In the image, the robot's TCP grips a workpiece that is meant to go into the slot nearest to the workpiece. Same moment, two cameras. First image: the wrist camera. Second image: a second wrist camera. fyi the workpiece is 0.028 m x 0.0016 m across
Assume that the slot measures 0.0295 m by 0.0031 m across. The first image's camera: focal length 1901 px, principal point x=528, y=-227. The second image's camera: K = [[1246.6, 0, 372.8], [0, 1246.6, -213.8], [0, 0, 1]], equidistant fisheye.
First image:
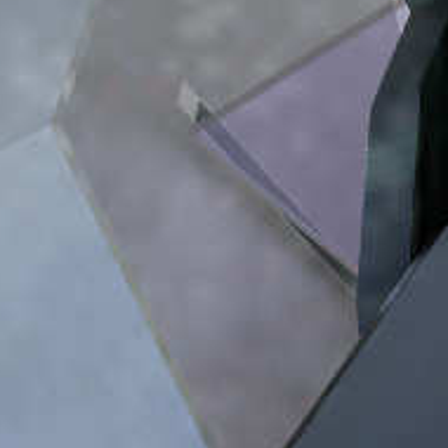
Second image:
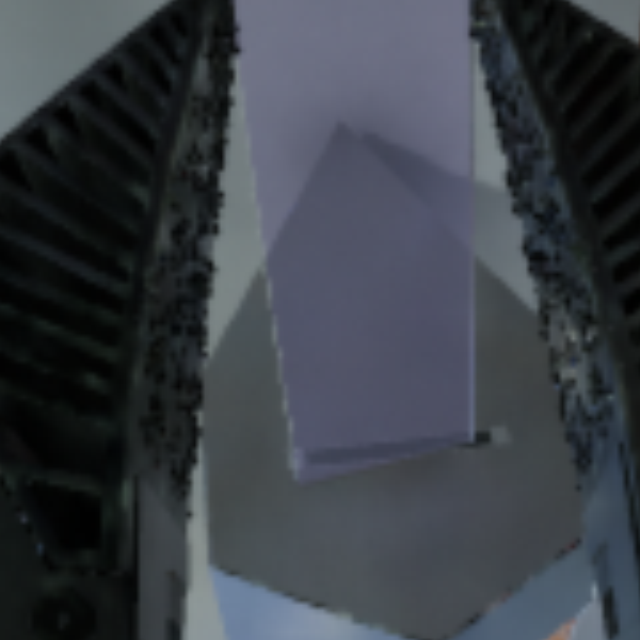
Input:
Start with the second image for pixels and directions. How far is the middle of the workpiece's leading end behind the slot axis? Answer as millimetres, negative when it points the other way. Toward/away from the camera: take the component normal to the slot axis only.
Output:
-3.9
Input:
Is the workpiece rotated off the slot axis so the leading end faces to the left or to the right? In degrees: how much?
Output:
right, 3°
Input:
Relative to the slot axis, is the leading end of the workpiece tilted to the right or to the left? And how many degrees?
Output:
right, 3°
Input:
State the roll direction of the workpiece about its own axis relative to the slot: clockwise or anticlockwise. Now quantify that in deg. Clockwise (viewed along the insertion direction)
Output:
anticlockwise, 9°
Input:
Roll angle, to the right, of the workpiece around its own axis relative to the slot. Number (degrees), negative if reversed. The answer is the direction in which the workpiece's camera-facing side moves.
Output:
9
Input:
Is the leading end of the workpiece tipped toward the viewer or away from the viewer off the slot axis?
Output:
toward
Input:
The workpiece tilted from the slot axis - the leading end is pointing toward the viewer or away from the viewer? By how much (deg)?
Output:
toward, 5°
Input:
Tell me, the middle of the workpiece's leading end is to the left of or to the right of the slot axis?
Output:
left
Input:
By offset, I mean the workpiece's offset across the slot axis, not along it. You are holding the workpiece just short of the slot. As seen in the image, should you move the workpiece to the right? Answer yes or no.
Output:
Yes
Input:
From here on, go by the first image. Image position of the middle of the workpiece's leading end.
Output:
x=278, y=205
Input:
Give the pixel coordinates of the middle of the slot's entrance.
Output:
x=282, y=202
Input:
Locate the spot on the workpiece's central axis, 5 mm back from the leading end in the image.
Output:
x=317, y=181
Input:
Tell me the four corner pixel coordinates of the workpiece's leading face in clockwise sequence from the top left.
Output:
x=190, y=126, x=358, y=267, x=360, y=279, x=190, y=137
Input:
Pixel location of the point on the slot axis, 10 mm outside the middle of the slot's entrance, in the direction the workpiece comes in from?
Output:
x=361, y=164
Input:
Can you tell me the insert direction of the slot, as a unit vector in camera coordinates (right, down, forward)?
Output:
[-0.85, 0.45, 0.28]
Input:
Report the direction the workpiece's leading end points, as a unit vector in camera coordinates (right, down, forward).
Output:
[-0.82, 0.53, 0.20]
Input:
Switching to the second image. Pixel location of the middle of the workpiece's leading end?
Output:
x=387, y=463
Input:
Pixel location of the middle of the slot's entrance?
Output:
x=399, y=448
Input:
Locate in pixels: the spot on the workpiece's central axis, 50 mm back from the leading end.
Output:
x=370, y=237
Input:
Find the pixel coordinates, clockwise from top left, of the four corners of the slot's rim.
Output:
x=304, y=450, x=489, y=428, x=492, y=444, x=306, y=466
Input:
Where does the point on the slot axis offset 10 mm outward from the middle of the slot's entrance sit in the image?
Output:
x=399, y=415
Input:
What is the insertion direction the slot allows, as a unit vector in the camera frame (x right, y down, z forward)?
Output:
[0.00, 0.88, 0.47]
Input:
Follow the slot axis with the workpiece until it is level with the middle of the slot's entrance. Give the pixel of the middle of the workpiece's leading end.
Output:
x=386, y=469
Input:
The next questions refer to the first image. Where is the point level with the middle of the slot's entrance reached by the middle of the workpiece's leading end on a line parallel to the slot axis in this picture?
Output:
x=264, y=212
